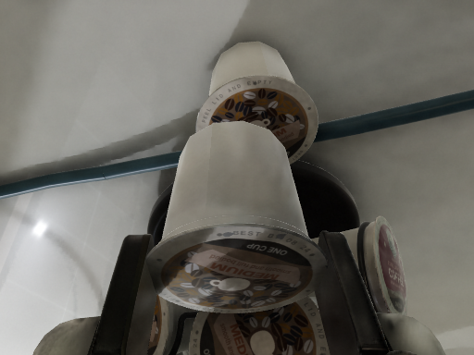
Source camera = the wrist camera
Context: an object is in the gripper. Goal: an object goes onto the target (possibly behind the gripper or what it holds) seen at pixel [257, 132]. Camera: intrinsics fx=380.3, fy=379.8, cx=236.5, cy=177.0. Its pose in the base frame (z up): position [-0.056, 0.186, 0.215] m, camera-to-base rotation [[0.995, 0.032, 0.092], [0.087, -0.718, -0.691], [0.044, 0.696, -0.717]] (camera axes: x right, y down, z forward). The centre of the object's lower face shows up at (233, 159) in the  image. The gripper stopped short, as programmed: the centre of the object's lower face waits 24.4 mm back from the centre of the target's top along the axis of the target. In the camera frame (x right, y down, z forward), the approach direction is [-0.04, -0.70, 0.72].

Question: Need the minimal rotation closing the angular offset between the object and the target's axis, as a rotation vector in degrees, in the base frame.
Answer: [-5, 1, 0]
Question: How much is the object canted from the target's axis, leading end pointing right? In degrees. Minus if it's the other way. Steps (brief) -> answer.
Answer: Leading end at (233, 159)
30 mm back along its center line: (235, 231)
If it were straight, that would be at (237, 226)
The difference has a component of 3.1 px left
At about 3.35 px/mm, that's 3.1 / 3.35 = 0.9 mm
Its tail end leans asin(0.9 / 30) = 2° that way, so its leading end points right
So: 2
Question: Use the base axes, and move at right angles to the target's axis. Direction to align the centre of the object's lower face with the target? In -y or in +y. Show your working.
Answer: Move right ≈ 10.1 mm, along [0.98, 0.18, 0.00]
Move away from the camera ≈ 7.8 mm, along [0.18, -0.98, 0.00]
y: 10.1 × 0.18 + 7.8 × -0.98 = -5.8 mm
So: -y
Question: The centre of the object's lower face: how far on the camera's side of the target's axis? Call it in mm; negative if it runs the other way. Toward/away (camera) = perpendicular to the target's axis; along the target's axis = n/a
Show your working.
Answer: Leading end at (233, 159), target at (257, 132)
Gap along the axis ≈ 24.4 mm
Pushed straight on, it lands at (231, 119)
Its miss has a component of 15.5 px towards the camera
Scale that way ≈ 2.0 px/mm
Offset = 15.5 / 2.0 = 7.8 mm
So: 7.8
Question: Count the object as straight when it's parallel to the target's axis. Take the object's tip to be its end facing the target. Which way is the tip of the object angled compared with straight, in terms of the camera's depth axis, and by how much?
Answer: Toward the camera, 4°
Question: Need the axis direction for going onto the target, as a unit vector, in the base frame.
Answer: [0.00, 0.00, -1.00]
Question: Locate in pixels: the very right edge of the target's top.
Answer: (318, 125)
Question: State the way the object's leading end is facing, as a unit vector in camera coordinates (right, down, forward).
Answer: [-0.02, -0.75, 0.66]
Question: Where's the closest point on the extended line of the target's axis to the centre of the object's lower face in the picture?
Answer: (262, 172)
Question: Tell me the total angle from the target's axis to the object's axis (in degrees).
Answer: 5
